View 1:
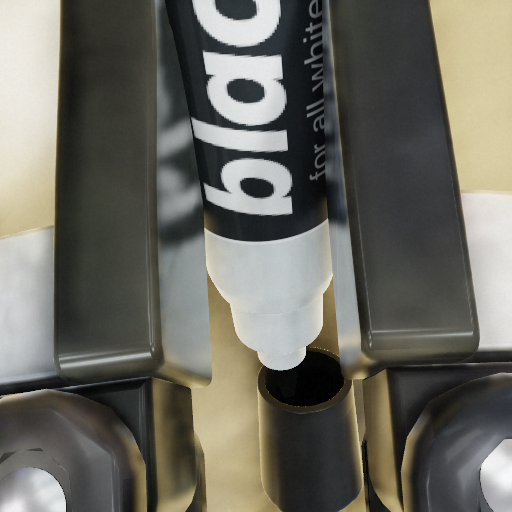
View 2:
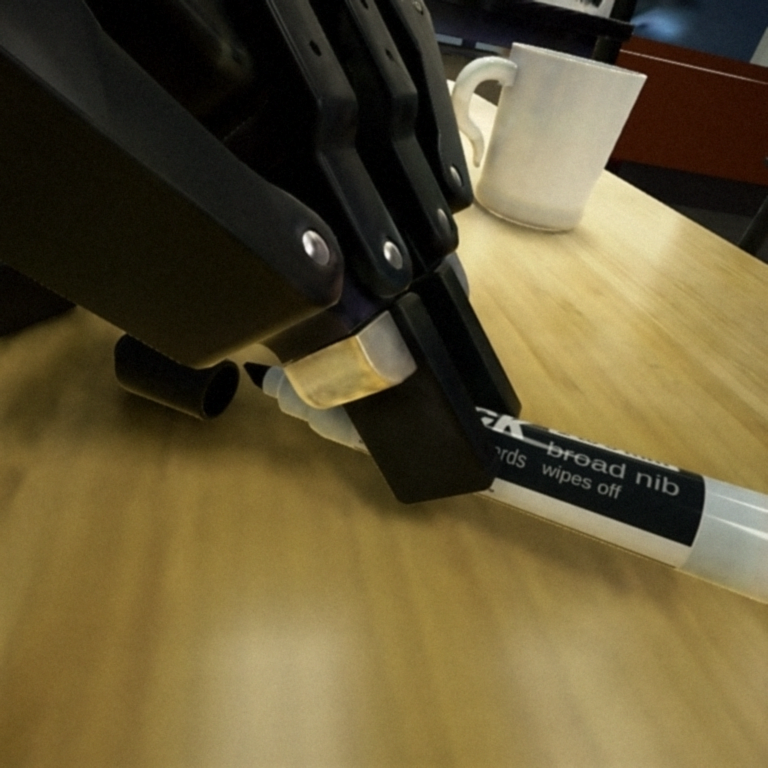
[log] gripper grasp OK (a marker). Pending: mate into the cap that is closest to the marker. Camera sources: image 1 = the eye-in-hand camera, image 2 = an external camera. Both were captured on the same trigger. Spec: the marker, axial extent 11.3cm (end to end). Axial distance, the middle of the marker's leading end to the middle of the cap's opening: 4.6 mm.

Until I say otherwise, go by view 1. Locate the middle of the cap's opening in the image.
x=304, y=376
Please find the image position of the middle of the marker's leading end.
x=286, y=389
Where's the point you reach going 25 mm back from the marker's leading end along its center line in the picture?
x=272, y=253
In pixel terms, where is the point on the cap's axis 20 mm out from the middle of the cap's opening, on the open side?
x=296, y=273
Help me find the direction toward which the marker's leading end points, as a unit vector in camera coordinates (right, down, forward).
[0.10, 0.80, 0.59]
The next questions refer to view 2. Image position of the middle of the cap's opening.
x=220, y=391
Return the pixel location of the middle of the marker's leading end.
x=245, y=368
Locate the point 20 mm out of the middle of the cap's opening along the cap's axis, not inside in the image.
x=292, y=425
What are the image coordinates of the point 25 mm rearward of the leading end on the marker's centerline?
x=340, y=400
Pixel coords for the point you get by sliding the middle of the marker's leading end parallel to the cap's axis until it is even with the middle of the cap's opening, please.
x=229, y=361
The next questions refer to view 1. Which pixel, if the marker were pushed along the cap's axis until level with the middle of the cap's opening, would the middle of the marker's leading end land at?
x=288, y=411
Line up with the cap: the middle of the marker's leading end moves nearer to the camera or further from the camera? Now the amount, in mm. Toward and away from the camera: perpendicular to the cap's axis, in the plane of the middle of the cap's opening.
further, 7.4 mm
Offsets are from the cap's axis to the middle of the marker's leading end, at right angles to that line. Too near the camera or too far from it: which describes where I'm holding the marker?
Too near the camera.
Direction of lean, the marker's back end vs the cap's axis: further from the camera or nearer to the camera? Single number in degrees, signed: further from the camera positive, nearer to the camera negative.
-6
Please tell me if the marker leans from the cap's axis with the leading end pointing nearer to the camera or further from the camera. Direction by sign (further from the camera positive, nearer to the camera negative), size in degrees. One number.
+6
